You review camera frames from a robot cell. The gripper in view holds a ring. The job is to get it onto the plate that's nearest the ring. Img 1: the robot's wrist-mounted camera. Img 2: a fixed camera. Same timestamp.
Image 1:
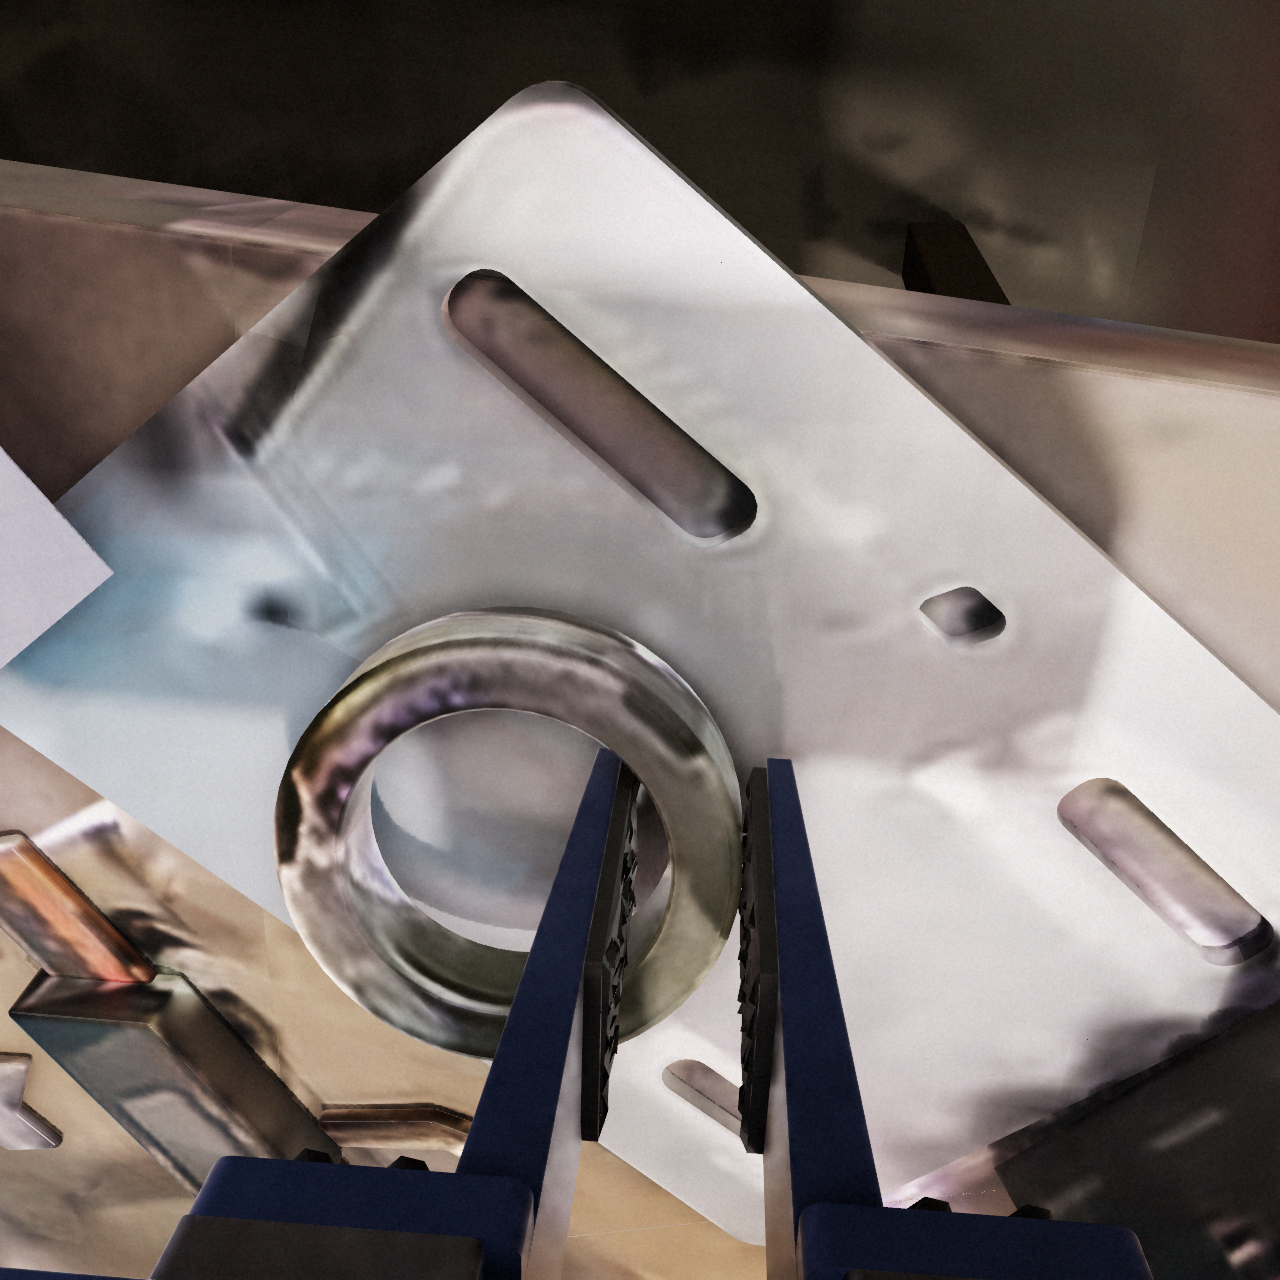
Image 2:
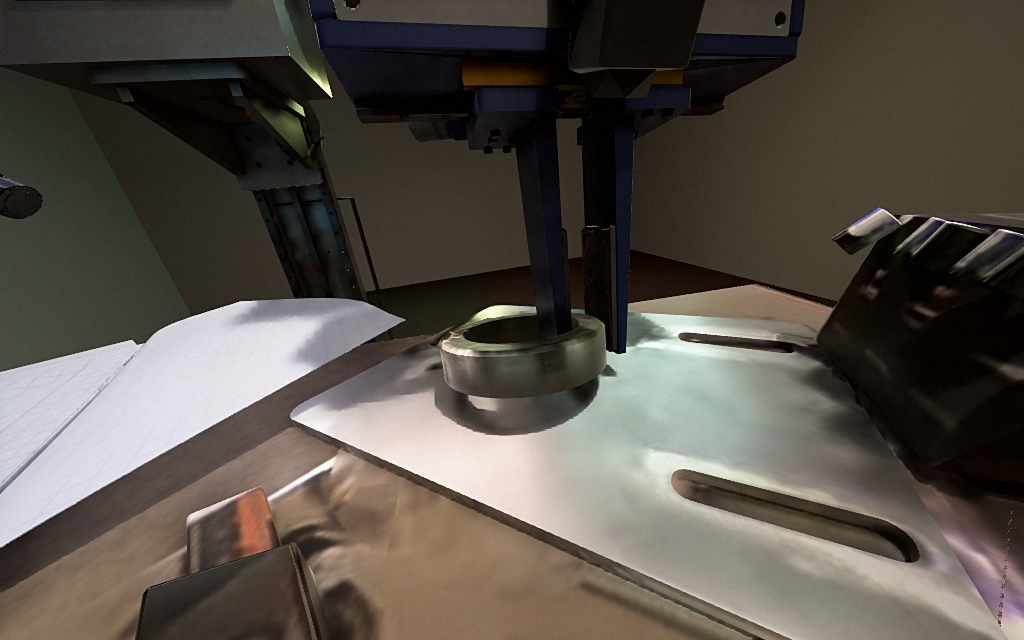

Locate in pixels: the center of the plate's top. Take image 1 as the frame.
[689, 793]
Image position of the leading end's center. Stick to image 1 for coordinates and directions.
[521, 817]
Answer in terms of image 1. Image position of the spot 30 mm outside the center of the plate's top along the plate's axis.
[671, 925]
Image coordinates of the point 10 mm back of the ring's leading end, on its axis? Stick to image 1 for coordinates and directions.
[510, 848]
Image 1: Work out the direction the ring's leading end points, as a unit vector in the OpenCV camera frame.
[0.07, -0.31, 0.95]
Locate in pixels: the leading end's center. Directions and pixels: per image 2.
[524, 362]
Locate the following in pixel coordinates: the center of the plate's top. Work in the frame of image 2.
[578, 367]
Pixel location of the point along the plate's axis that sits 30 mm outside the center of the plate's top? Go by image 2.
[577, 305]
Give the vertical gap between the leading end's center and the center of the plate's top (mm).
9
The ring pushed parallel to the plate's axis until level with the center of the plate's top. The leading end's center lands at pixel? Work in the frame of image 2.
[526, 380]
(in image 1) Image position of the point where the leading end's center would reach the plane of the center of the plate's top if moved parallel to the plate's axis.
[532, 783]
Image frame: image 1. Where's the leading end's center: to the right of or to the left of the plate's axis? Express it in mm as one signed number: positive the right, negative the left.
-25
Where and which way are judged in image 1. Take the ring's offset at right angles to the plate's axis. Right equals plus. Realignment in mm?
25 mm
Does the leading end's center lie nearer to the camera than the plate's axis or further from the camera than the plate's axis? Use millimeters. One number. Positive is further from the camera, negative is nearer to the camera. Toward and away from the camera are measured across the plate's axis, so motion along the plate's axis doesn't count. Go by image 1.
5
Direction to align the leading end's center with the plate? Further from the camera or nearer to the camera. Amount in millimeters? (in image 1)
5 mm nearer
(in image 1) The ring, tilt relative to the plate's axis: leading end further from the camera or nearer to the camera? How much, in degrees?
12° further
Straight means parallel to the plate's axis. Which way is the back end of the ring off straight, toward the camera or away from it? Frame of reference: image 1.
Toward the camera, by 12°.
